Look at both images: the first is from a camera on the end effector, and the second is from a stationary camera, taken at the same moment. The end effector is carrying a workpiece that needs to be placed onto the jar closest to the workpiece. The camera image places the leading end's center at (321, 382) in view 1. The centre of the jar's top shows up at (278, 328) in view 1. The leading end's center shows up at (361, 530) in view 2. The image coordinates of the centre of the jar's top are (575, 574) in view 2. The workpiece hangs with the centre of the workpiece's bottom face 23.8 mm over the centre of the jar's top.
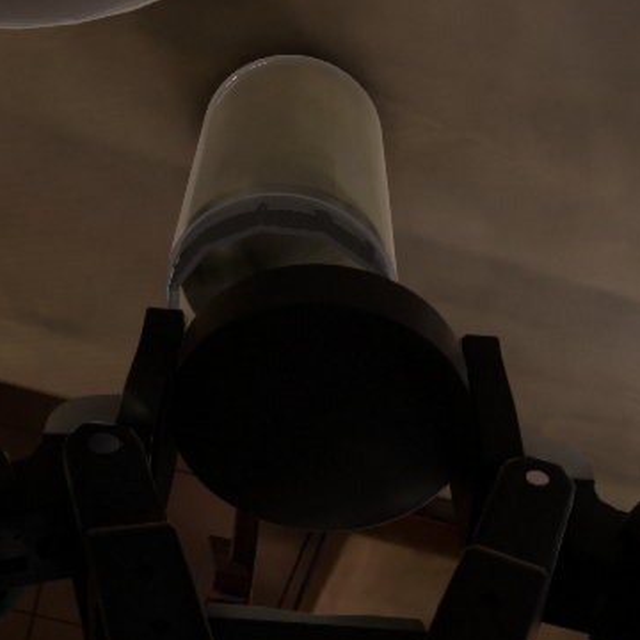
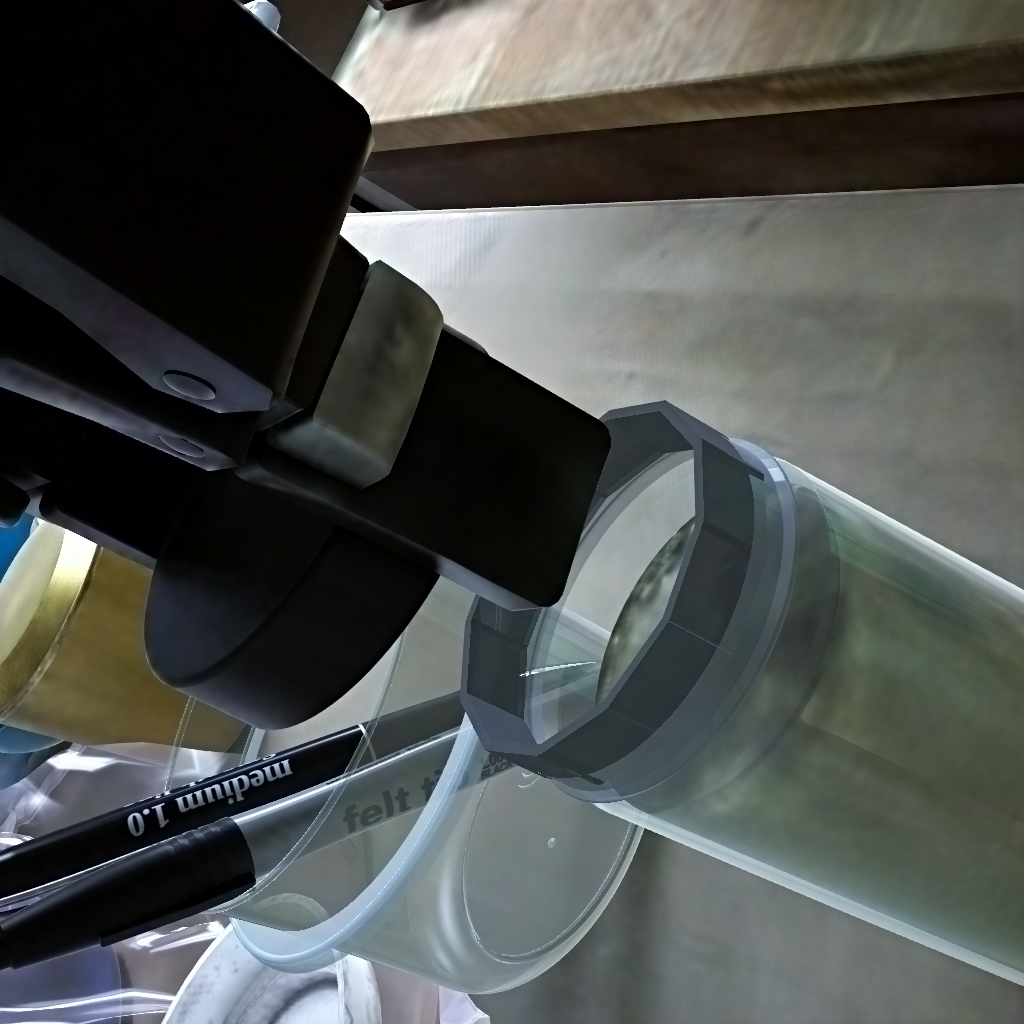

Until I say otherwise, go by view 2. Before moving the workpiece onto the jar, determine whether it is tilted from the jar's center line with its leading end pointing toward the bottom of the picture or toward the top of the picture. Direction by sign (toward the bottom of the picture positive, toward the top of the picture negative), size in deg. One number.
+2
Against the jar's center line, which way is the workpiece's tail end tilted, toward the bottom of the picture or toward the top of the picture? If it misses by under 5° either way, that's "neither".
neither
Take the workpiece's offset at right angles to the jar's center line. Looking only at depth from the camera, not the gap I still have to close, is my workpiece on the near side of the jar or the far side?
It's on the far side.
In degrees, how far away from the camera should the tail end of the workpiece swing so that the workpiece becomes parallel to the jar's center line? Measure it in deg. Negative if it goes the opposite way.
-1
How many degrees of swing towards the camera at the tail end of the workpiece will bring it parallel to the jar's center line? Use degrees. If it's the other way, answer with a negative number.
+1
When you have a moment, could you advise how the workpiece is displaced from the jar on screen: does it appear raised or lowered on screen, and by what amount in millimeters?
Lowered, 7 mm
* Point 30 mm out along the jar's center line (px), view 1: (269, 419)
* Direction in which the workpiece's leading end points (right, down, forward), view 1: [0.03, -0.59, 0.80]
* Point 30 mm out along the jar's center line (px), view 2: (365, 464)
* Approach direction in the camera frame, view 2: [0.79, 0.42, 0.45]
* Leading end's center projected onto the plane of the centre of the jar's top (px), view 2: (523, 612)
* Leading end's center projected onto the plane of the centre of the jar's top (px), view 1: (324, 312)
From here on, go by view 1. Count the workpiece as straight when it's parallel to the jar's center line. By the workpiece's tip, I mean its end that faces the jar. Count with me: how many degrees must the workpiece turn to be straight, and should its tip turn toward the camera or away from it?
3 degrees, away from the camera.
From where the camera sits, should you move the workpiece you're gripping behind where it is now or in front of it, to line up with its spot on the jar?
Behind
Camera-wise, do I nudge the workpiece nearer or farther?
farther
